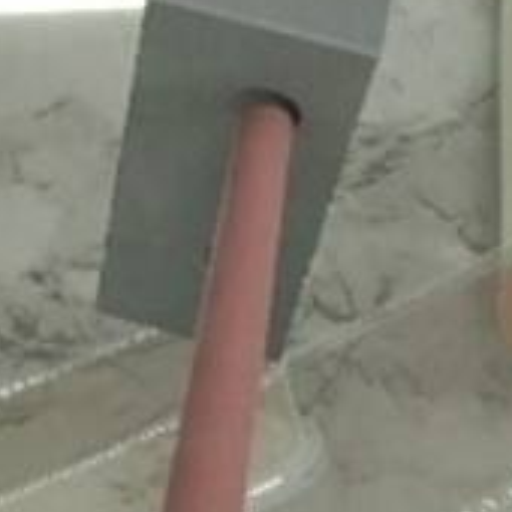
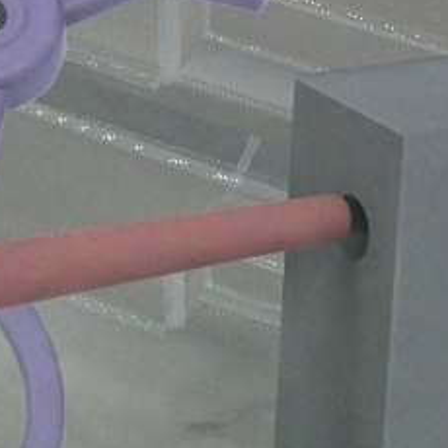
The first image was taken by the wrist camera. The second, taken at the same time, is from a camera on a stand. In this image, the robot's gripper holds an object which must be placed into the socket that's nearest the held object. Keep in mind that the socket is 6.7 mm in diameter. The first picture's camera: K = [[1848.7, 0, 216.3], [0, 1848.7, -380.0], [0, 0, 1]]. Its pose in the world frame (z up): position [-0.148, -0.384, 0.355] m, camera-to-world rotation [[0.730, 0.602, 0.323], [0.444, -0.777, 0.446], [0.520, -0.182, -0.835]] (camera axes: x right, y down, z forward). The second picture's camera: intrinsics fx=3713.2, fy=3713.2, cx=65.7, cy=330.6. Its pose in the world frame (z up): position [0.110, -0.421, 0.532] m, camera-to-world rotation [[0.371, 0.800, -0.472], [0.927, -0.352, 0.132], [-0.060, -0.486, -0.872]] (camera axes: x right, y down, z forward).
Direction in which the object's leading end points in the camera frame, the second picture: [0.85, -0.16, 0.50]
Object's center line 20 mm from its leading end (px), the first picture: (232, 323)
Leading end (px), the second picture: (342, 215)
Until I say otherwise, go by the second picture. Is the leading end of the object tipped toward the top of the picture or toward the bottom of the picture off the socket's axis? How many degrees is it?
1 degree up
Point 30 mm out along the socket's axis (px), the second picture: (89, 268)
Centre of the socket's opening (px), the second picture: (351, 227)
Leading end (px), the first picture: (267, 113)
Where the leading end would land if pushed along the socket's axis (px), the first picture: (269, 101)
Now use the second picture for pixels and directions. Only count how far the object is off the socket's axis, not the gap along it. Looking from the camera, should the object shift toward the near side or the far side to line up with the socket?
Far side
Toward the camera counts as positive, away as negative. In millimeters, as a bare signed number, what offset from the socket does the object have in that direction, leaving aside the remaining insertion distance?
0.8
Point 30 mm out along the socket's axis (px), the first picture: (190, 431)
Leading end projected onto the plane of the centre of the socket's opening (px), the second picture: (353, 213)
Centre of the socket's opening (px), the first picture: (265, 109)
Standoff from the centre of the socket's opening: 1.3 mm
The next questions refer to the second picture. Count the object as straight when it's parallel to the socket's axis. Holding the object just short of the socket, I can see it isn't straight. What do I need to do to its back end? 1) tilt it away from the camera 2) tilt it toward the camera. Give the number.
1
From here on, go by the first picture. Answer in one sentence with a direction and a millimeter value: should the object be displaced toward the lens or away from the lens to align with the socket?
It should be displaced 1.5 mm away from the lens.
